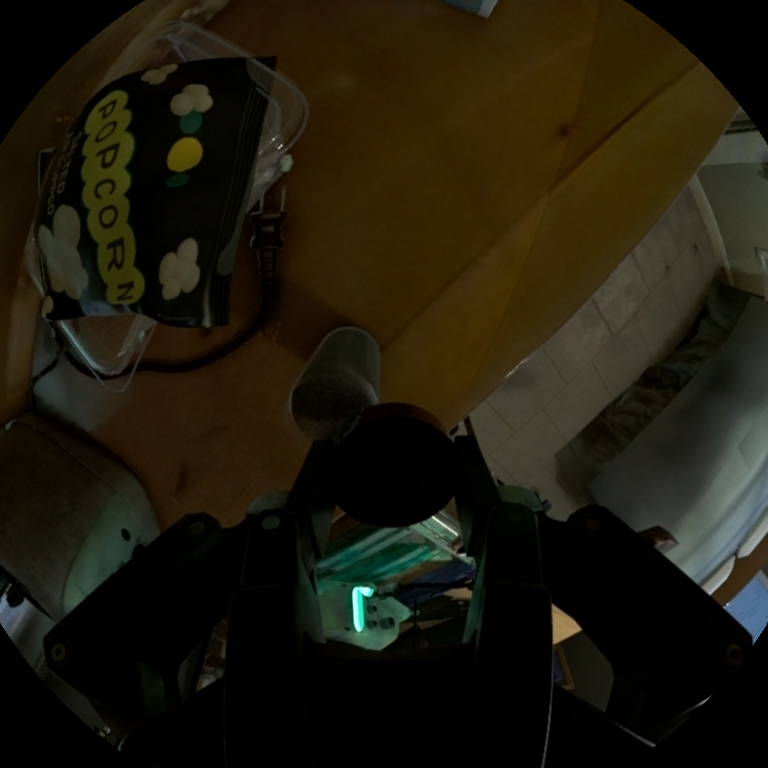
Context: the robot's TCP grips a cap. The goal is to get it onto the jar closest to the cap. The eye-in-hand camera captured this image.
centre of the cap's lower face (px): (392, 459)
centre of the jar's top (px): (332, 412)
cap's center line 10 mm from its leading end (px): (394, 475)
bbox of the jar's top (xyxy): [291, 373, 373, 446]
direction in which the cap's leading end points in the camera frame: [-0.04, -0.31, 0.95]
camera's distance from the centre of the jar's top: 13.7 cm
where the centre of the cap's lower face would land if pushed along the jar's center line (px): (390, 420)
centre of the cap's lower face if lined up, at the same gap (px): (321, 450)
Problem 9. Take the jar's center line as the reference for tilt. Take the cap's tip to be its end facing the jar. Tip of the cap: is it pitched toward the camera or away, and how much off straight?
Away, 4°
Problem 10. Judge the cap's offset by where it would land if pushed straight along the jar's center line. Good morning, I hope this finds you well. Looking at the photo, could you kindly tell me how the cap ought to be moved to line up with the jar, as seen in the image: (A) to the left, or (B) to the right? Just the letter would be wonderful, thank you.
A
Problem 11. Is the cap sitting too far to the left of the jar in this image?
No
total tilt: 5°
